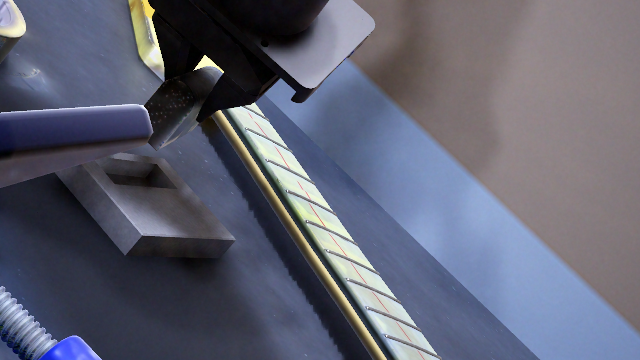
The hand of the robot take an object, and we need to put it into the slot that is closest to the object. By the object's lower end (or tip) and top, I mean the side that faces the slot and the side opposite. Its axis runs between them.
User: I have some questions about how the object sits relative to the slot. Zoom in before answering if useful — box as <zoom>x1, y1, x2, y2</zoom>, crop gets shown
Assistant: <zoom>20, 40, 250, 270</zoom>
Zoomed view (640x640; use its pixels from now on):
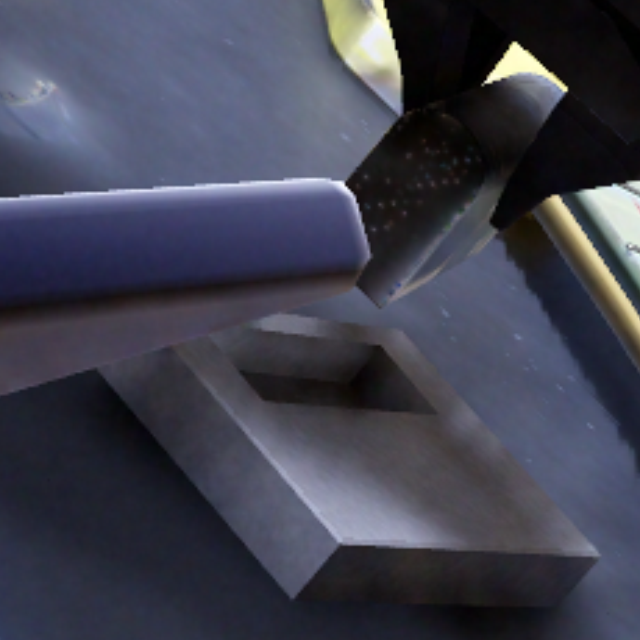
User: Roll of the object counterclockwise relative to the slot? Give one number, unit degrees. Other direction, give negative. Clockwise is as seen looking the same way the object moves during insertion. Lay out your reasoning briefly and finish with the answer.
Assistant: Across its lower end, its midline runs from (354, 211) to (433, 283)
Matched to the slot, that would run from (362, 211) to (426, 284)
So it's rolled about 18° counterclockwise
Answer: 18
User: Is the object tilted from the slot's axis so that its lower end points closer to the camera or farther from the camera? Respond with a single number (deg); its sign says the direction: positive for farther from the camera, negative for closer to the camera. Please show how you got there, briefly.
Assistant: If it were straight, the object would be seen about 73° from end-on
It's seen about 72° from end-on
Its top leans 73 - 72 = 1° closer to the camera, so its lower end points farther from the camera
Answer: 1
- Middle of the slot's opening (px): (324, 372)
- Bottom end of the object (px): (394, 247)
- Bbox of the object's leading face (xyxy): [299, 189, 482, 309]
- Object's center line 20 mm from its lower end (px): (460, 168)
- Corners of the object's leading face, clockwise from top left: (299, 234), (406, 189), (482, 259), (380, 309)
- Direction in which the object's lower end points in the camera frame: [-0.64, 0.72, 0.27]
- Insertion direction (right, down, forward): [-0.64, 0.72, 0.25]
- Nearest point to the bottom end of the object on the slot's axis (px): (411, 268)
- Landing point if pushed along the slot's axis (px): (307, 350)
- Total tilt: 1°
